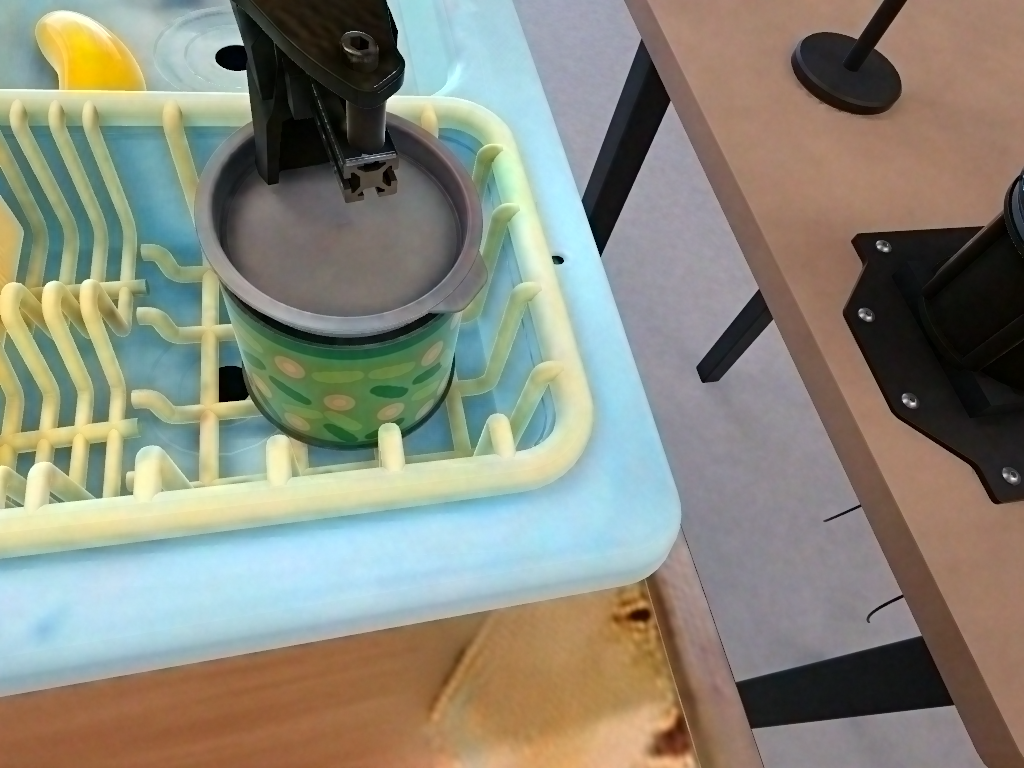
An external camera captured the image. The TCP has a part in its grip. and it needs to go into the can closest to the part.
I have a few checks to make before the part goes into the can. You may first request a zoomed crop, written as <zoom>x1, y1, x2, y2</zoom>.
<zoom>20, 0, 550, 530</zoom>
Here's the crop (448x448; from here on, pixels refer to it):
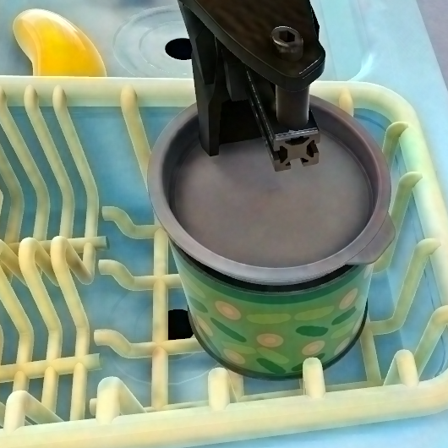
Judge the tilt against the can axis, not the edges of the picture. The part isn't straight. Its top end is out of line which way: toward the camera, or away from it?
toward
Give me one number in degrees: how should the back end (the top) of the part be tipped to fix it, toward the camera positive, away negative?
-5°
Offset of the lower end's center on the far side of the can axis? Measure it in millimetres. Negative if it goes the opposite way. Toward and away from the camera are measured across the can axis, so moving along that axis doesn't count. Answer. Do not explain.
-0.3
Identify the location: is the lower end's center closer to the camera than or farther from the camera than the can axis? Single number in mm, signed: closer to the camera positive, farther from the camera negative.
0.3
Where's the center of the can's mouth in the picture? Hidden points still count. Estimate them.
(276, 206)
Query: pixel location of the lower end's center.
(275, 197)
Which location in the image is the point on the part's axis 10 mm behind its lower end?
(274, 175)
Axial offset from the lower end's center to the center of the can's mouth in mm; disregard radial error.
4.4 mm
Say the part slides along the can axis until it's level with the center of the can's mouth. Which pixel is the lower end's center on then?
(275, 207)
